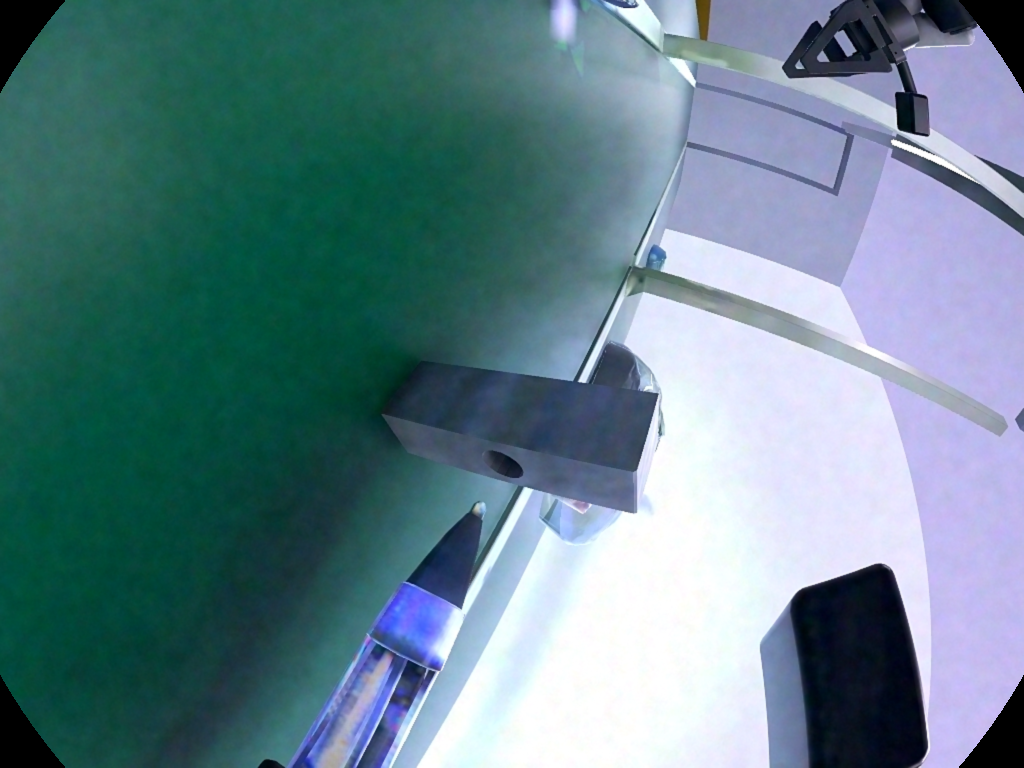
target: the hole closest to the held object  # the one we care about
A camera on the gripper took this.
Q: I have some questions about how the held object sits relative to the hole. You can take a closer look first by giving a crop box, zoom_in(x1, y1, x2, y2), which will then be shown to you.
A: zoom_in(400, 390, 640, 630)
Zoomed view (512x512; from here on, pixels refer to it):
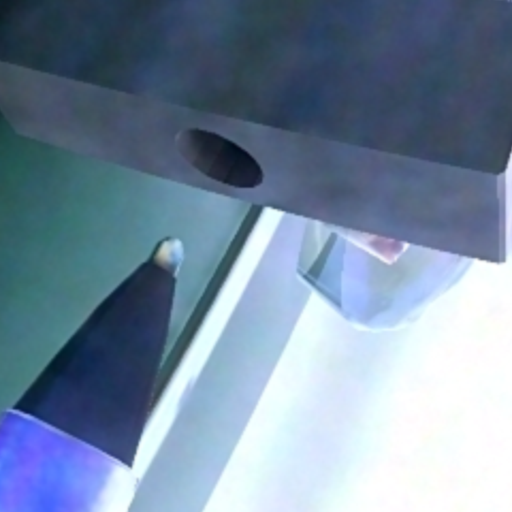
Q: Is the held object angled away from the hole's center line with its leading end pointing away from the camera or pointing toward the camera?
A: Away
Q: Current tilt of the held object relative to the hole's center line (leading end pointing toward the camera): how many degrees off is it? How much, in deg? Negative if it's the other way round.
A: -1.7
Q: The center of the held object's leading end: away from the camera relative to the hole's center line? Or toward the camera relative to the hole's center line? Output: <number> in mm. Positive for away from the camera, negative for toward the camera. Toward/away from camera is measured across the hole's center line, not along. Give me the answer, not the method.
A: 2.6
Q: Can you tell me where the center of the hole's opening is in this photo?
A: [218, 159]
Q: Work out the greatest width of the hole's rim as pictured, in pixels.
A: 97 px
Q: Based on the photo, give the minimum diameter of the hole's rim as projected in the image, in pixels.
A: 41 px
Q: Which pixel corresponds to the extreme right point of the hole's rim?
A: [262, 182]
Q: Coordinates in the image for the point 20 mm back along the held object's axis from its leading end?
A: [112, 361]
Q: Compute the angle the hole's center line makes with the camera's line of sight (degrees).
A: 64.6°
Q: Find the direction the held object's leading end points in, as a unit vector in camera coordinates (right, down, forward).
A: [0.39, -0.69, 0.61]
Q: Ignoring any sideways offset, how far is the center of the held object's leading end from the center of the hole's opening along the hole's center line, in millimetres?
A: 13.6 mm
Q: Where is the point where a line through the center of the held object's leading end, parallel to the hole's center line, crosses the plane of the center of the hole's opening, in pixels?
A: [215, 166]
